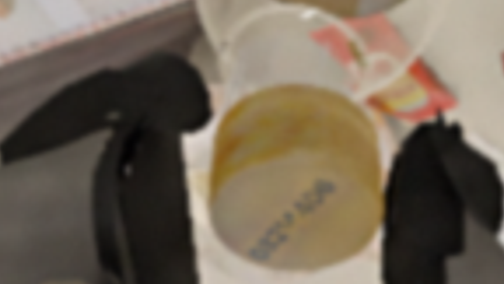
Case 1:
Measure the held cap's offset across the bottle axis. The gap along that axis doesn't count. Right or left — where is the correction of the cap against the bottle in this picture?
Left
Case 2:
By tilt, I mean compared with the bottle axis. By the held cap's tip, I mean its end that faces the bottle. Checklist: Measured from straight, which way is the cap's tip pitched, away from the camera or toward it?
The tip is pitched 3° away from the camera.
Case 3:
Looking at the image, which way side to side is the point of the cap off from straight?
Left
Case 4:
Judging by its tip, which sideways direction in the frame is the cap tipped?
Left
